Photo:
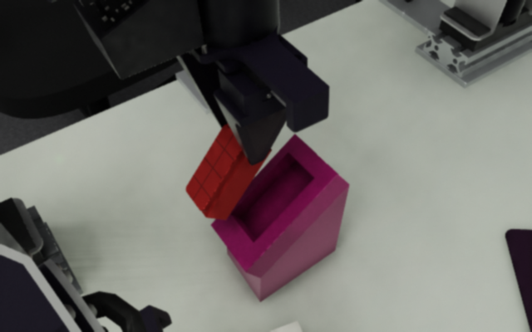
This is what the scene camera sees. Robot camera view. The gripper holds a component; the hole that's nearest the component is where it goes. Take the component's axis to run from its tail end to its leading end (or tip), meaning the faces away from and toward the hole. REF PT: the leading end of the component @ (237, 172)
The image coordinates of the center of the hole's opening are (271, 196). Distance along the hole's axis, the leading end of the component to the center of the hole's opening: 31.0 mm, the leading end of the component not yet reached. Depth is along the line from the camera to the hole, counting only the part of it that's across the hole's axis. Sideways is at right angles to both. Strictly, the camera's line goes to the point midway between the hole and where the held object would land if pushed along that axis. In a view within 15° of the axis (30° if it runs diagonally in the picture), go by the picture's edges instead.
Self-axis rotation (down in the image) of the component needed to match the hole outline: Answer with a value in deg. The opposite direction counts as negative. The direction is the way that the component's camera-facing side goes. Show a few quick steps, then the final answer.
Across its leading end, its midline runs from (215, 206) to (260, 137)
Matched to the hole, that would run from (215, 207) to (259, 136)
So it's rolled about 1° down in the image
Answer: -1

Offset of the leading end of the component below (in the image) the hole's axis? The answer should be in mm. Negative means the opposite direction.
-1.0

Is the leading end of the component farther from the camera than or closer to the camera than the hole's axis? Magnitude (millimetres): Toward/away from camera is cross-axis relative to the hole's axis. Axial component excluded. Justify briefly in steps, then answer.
Leading end at (237, 172), hole at (271, 196)
Gap along the axis ≈ 31.0 mm
Pushed straight in, it lands at (259, 187)
Its miss has a component of 15.2 px farther from the camera
Scale that way ≈ 1.05 px/mm
Offset = 15.2 / 1.05 = 14.5 mm
Answer: 14.5 mm farther

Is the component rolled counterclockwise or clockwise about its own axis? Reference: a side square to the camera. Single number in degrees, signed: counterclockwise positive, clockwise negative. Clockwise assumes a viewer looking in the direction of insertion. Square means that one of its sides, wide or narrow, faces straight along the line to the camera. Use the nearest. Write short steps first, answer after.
Across its leading end, its midline runs from (215, 206) to (260, 137)
Square to the camera, that would run from (228, 215) to (246, 129)
So it's rolled about 29° clockwise
Answer: -29
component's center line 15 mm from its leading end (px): (222, 169)
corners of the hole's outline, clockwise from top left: (288, 152), (314, 177), (253, 242), (230, 214)
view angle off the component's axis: 46°
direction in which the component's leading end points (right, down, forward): [0.66, 0.15, 0.73]
